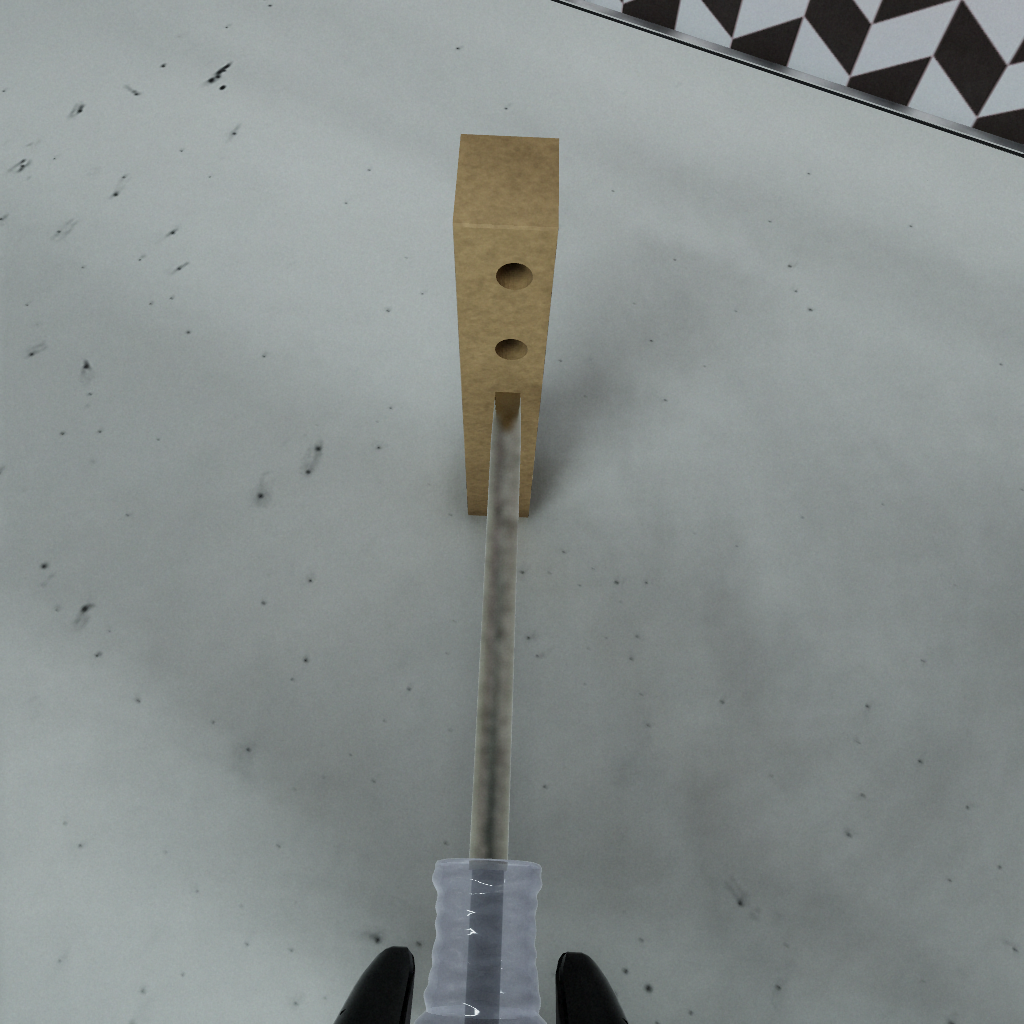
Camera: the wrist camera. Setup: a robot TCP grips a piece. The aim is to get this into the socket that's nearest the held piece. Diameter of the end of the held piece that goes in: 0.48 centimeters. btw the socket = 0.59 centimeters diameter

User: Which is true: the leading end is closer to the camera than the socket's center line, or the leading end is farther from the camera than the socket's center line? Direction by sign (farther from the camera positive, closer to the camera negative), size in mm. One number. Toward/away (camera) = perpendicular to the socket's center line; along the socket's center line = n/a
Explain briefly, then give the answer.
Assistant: Leading end at (507,393), socket at (511,349)
Gap along the axis ≈ 13.0 mm
Pushed straight in, it lands at (510,332)
Its miss has a component of 17.1 px closer to the camera
Scale that way ≈ 3.7 px/mm
Offset = 17.1 / 3.7 = 4.6 mm
Final answer: -4.6
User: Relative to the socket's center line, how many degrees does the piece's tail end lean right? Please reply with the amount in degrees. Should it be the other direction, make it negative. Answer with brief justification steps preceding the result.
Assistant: Leading end at (507,393)
50 mm back along its center line: (495,692)
If it were straight, that would be at (495,692)
The difference has a component of 0.4 px left
At about 7.33 px/mm, that's 0.4 / 7.33 = 0.1 mm
Its tail end leans asin(0.1 / 50) = 0° that way
Final answer: 0
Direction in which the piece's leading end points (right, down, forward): [0.03, -0.89, 0.46]
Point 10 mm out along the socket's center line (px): (509,395)
